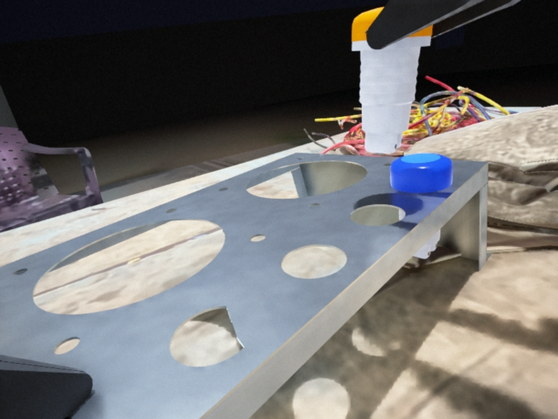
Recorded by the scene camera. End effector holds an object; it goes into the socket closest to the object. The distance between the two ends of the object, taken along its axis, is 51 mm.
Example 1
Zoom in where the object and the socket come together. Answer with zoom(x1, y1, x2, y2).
zoom(240, 0, 530, 290)
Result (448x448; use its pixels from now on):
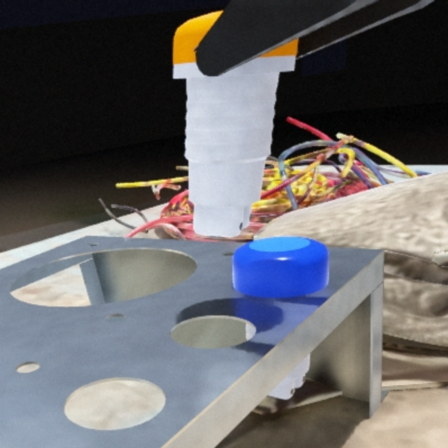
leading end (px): [221, 231]
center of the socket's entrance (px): [212, 330]
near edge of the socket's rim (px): [212, 348]
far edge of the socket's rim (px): [211, 315]
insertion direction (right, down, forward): [0.15, 0.92, 0.36]
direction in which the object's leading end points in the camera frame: [0.06, 0.91, 0.41]
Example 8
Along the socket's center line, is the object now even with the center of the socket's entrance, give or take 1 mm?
no
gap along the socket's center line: 23.0 mm
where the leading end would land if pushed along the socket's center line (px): [225, 312]
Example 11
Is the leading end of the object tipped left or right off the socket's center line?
left
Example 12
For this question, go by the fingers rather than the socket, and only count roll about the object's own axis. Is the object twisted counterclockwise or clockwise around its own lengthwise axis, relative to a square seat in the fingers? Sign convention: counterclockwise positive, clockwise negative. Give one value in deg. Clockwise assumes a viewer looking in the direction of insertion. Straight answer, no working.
8.3
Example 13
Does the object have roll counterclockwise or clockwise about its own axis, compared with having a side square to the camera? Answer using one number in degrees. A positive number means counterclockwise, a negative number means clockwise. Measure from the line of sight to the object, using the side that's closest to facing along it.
-15.3
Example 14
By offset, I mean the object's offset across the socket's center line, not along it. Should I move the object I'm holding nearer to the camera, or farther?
I should move it nearer.
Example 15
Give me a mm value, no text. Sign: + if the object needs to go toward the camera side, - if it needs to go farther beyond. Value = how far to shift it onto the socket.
12.4
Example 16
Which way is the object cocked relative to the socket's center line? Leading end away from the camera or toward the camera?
away
